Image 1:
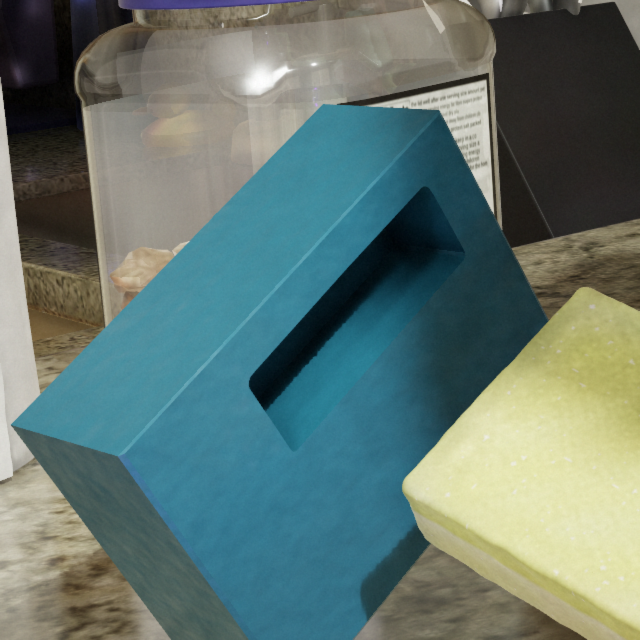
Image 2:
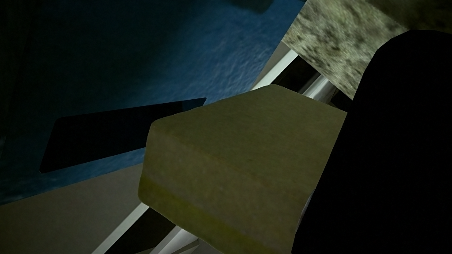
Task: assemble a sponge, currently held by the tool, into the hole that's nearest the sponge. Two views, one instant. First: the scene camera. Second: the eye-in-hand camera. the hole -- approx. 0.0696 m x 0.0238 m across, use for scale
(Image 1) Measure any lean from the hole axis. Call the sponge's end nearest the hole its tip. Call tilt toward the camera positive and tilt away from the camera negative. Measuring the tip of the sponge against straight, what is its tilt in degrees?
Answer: +10°
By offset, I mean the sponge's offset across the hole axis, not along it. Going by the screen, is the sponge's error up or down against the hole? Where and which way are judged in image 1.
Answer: The error is down on the screen.
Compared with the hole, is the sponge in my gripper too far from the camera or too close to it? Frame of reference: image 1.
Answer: It's too far from the camera.
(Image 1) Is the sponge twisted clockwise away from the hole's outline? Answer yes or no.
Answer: No
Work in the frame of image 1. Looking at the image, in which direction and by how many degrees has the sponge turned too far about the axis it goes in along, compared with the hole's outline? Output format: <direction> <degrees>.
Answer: counterclockwise 2
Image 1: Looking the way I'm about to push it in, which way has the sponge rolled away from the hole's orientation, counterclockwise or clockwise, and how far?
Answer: Counterclockwise, 2°.
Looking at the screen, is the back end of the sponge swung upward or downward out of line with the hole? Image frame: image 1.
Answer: downward
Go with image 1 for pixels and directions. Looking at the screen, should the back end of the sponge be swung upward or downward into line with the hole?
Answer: upward
